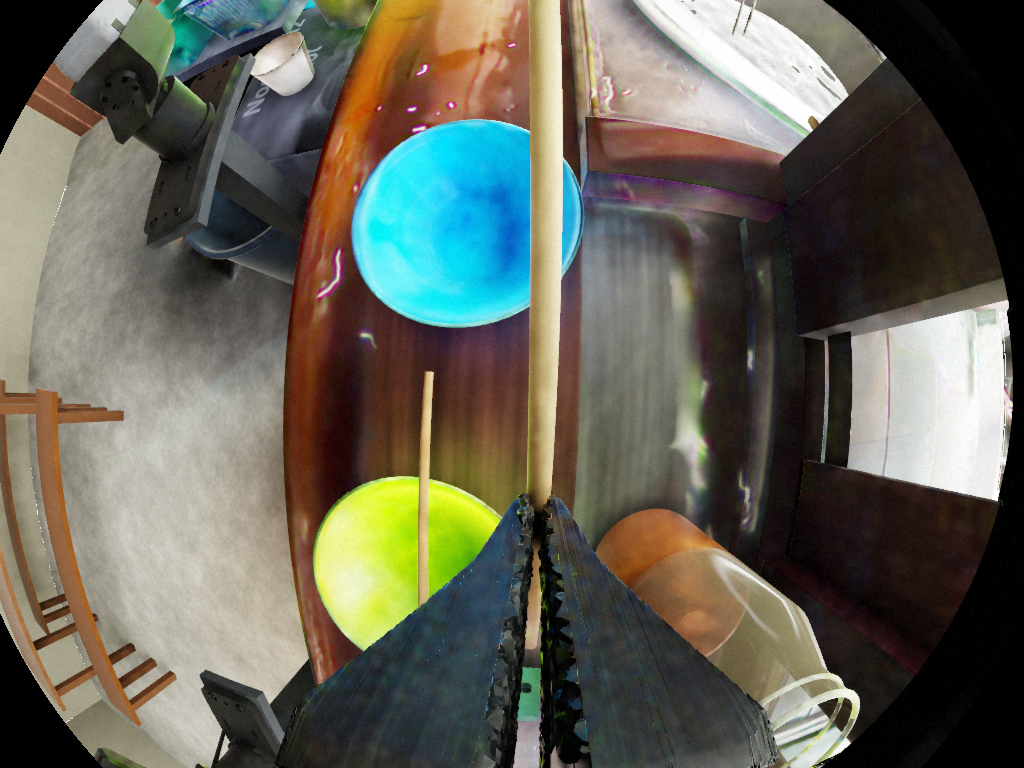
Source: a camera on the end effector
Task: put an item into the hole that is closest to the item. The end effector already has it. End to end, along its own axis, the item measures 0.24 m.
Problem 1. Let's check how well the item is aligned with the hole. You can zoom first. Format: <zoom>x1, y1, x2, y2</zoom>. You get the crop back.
<zoom>460, 600, 580, 720</zoom>
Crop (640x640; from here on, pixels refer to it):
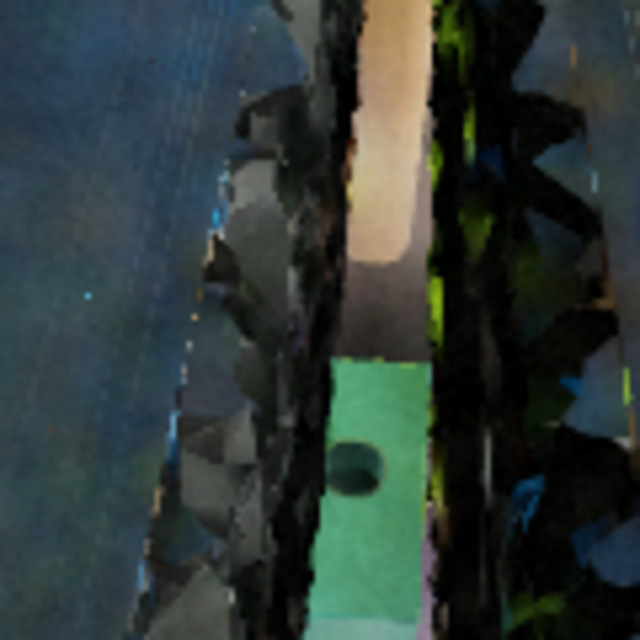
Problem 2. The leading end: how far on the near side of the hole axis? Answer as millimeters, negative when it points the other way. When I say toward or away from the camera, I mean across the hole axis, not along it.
3.0
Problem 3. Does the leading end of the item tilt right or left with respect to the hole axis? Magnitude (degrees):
0.7 deg right
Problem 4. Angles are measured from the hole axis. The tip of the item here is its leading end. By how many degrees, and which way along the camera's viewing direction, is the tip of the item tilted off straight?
8.1° away from the camera
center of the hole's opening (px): (353, 468)
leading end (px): (374, 231)
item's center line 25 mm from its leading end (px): (380, 142)
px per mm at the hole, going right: 8.4
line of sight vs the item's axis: 17.5 deg
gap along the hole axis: 78.9 mm
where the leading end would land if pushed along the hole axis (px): (343, 489)
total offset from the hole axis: 3.1 mm
